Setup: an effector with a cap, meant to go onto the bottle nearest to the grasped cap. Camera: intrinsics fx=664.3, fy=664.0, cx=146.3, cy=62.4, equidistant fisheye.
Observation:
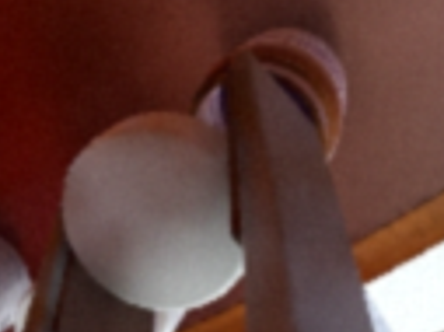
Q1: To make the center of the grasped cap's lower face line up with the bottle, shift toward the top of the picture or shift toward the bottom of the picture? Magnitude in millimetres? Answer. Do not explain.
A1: Up, 7.9 mm
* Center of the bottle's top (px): [253, 139]
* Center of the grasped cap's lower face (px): [170, 203]
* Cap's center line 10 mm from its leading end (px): [152, 224]
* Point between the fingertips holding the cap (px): [191, 150]
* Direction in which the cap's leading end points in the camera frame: [0.35, -0.19, 0.92]
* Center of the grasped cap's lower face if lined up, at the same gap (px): [233, 170]
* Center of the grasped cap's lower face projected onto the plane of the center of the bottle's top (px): [199, 169]
